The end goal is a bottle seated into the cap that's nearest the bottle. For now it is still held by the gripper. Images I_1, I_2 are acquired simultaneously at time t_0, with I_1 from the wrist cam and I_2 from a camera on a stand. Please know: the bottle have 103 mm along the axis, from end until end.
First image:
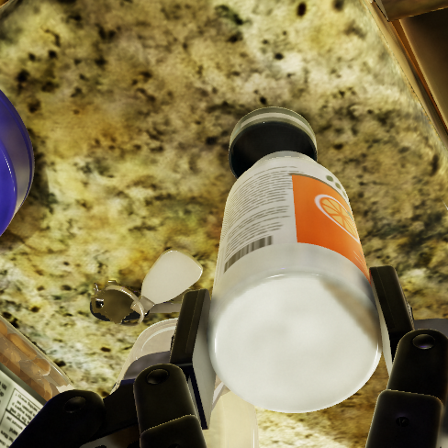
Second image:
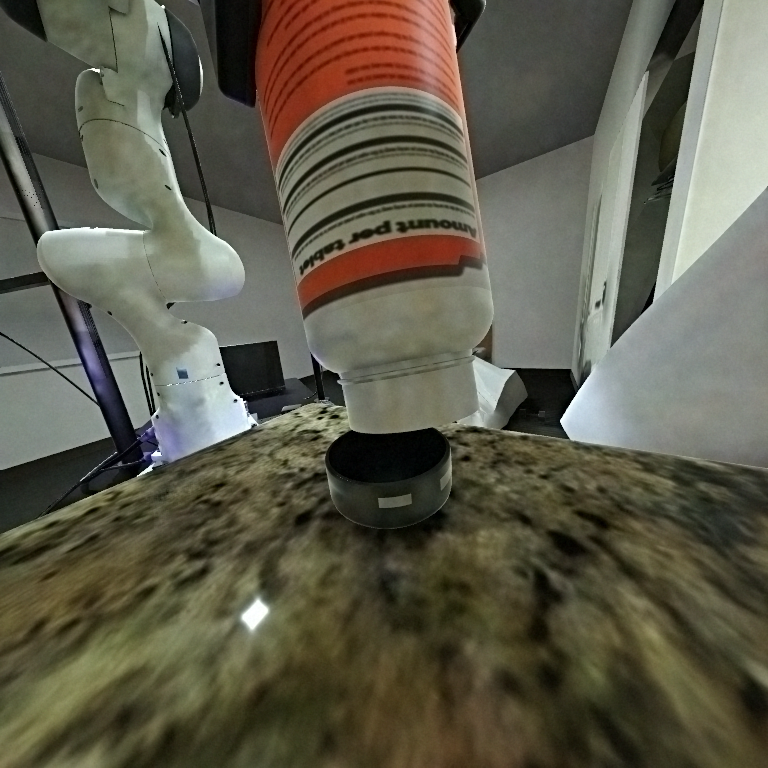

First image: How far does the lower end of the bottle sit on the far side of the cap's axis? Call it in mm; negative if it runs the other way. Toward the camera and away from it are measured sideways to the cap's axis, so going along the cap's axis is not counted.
7.9
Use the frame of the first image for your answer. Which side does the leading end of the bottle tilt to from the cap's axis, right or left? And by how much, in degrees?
1° left
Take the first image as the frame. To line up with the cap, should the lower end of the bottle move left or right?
Left
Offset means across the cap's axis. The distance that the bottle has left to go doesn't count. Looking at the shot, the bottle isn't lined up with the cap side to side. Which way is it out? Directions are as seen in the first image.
Right
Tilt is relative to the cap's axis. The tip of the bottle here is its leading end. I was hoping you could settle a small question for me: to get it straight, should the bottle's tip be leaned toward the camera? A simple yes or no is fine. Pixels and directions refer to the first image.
Yes
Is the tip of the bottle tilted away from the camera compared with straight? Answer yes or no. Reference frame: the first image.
yes
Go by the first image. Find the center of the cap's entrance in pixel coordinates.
[272, 159]
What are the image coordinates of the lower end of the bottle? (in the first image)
[286, 190]
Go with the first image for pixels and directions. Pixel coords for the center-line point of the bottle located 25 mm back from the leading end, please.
[287, 216]
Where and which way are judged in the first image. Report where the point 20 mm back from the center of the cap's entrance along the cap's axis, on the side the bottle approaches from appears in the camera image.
[272, 186]
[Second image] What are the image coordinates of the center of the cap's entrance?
[386, 445]
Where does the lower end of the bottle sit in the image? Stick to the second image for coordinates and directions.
[412, 413]
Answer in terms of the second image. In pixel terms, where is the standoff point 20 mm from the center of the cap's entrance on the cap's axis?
[380, 386]
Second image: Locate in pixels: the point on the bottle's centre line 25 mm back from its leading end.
[397, 328]
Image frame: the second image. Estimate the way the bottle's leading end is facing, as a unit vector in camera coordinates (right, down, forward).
[0.18, 0.98, 0.06]
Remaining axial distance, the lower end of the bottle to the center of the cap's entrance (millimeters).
12.0 mm
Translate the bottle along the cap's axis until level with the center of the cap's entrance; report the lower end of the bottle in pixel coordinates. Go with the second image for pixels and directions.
[415, 450]
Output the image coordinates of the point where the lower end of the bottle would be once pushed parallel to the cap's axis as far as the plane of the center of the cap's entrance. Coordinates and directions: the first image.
[285, 174]
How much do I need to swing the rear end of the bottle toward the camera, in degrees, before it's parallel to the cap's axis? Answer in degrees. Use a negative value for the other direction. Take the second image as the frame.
11
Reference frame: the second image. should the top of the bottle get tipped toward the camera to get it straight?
yes
